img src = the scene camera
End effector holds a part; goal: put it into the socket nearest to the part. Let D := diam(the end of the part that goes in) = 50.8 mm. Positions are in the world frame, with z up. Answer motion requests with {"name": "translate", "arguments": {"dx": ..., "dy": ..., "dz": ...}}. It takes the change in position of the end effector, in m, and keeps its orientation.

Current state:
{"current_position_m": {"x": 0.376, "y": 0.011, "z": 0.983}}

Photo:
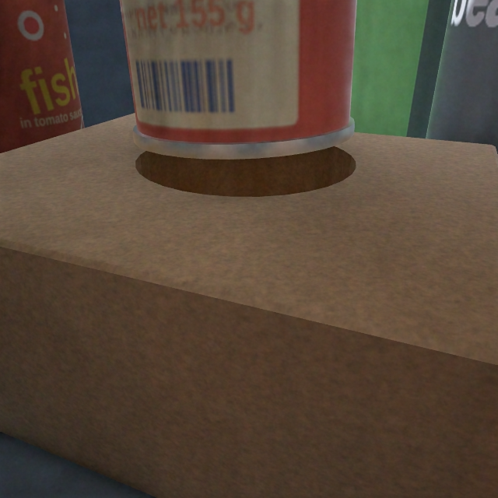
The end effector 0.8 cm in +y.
{"name": "translate", "arguments": {"dx": 0.000, "dy": 0.008, "dz": 0.000}}
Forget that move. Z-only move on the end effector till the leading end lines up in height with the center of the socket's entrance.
{"name": "translate", "arguments": {"dx": 0.000, "dy": 0.000, "dz": -0.006}}
